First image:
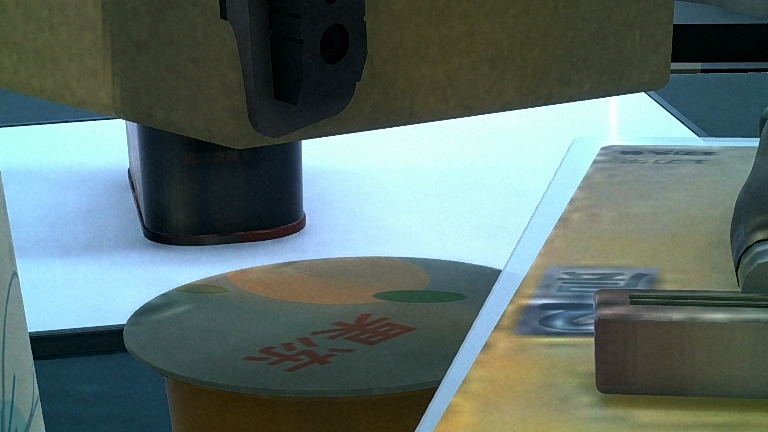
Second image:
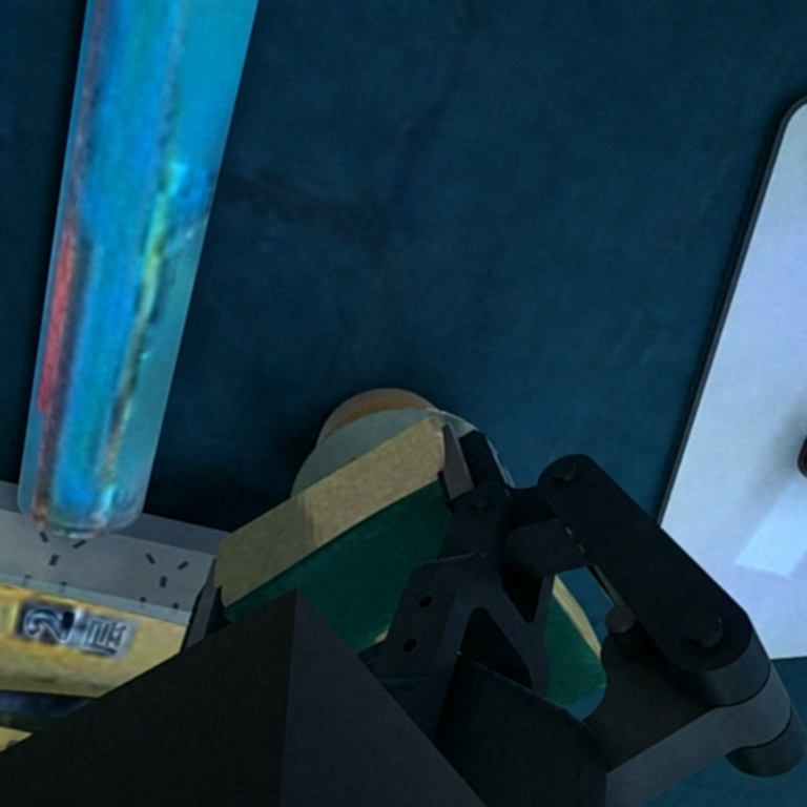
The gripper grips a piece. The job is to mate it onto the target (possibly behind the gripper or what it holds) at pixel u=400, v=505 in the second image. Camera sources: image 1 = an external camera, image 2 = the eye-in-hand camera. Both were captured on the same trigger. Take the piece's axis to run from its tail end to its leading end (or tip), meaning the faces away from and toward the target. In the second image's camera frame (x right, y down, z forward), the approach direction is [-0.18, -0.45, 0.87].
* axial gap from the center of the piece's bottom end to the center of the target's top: 44 mm
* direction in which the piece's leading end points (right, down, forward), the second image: [-0.20, -0.54, 0.82]
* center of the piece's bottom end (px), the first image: (324, 87)
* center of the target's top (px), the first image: (346, 317)
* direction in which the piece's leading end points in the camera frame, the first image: [-0.06, 0.97, 0.21]
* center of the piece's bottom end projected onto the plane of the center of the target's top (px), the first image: (335, 320)
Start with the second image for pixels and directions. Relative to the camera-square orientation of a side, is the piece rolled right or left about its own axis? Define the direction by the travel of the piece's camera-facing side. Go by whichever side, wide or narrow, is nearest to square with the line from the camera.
left
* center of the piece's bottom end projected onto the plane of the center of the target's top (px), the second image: (398, 500)
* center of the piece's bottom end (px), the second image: (422, 580)
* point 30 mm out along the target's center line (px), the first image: (339, 160)
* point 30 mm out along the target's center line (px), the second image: (415, 557)
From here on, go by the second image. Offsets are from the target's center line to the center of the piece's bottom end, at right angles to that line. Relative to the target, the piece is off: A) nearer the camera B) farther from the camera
A
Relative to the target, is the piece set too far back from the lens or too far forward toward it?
Too far forward toward the lens, 2 mm.
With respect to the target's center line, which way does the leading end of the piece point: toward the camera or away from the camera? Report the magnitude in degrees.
toward, 6 deg
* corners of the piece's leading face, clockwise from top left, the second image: (217, 539), (430, 406), (584, 612), (416, 704)
